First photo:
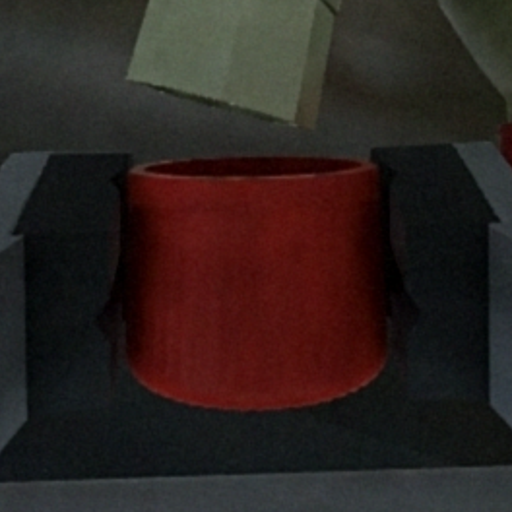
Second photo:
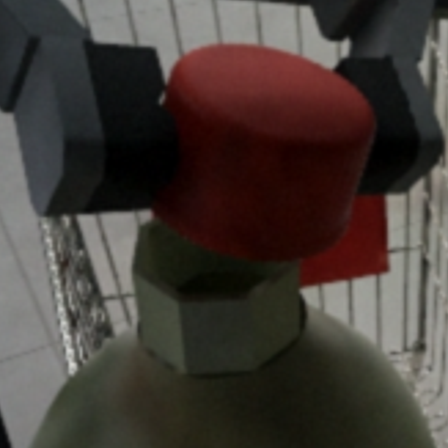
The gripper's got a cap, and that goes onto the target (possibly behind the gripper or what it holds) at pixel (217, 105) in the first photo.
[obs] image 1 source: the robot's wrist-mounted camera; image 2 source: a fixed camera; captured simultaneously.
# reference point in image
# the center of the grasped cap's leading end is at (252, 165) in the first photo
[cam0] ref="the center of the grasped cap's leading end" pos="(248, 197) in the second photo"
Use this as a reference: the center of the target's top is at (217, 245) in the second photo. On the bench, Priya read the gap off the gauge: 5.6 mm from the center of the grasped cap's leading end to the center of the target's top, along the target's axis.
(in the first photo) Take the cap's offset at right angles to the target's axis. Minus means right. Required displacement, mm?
6.0 mm
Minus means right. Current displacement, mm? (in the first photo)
-6.0 mm
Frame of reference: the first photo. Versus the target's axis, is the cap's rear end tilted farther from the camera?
Yes
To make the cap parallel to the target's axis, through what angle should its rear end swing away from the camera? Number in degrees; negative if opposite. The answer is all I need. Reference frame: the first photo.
-3
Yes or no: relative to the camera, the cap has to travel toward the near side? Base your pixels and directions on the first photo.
No
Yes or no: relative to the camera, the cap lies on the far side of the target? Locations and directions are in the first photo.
No
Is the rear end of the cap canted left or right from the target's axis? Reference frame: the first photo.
Right
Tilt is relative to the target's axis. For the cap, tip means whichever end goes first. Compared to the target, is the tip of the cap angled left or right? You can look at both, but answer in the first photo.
Left.
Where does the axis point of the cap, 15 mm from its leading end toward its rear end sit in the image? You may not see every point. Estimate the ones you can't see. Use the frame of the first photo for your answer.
(256, 316)
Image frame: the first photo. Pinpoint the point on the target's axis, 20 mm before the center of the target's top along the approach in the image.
(173, 288)
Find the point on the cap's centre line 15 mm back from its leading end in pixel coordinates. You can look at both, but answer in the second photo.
(272, 113)
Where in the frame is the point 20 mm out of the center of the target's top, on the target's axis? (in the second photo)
(208, 133)
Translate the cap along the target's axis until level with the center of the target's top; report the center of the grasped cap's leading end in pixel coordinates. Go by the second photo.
(250, 226)
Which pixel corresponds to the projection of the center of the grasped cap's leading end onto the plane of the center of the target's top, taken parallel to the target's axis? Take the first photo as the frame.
(262, 116)
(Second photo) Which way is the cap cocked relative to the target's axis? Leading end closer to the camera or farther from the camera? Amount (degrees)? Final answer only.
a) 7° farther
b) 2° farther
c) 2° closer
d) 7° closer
c
